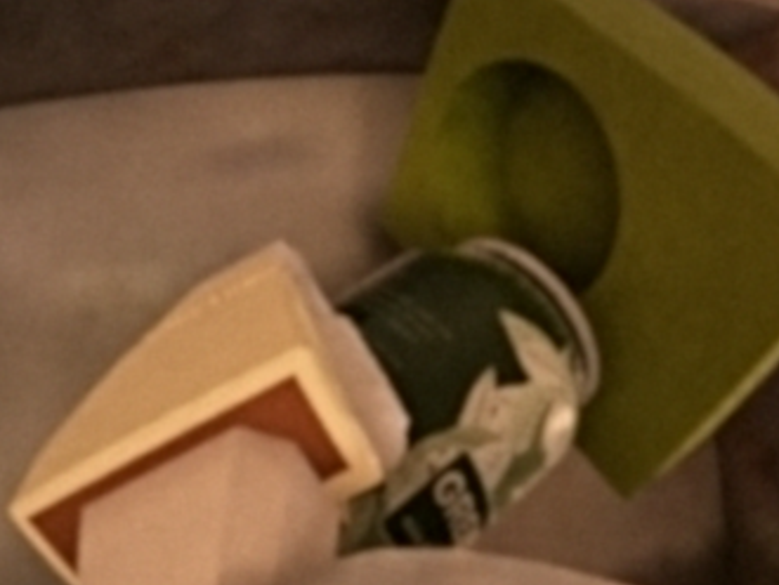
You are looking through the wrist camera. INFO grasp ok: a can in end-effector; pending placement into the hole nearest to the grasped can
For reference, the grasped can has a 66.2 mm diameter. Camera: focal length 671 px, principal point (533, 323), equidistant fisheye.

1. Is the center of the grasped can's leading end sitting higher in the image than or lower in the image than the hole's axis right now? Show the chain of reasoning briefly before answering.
Leading end at (519, 326), hole at (515, 186)
Gap along the axis ≈ 8.1 mm
Pushed straight in, it lands at (539, 318)
Its miss has a component of 132.2 px down in the image
Scale that way ≈ 3.62 px/mm
Offset = 132.2 / 3.62 = 36.5 mm
Answer: Lower

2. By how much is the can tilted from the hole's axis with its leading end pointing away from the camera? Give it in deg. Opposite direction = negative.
-6

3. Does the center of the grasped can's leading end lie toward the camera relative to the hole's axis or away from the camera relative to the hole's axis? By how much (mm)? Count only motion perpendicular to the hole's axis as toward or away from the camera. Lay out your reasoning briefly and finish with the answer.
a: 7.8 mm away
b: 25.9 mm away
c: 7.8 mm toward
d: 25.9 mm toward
Leading end at (519, 326), hole at (515, 186)
Gap along the axis ≈ 8.1 mm
Pushed straight in, it lands at (539, 318)
Its miss has a component of 19.6 px away from the camera
Scale that way ≈ 2.51 px/mm
Offset = 19.6 / 2.51 = 7.8 mm
Answer: a

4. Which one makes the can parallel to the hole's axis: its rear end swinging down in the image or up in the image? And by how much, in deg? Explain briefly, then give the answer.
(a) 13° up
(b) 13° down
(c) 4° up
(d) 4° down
Leading end at (519, 326)
30 mm back along its center line: (440, 389)
If it were straight, that would be at (434, 363)
The difference has a component of 27.4 px down in the image
At about 3.99 px/mm, that's 27.4 / 3.99 = 6.9 mm
Its rear end leans asin(6.9 / 30) = 13° that way, so its leading end points up in the image
Answer: a
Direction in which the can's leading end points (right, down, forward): [0.65, -0.52, 0.55]
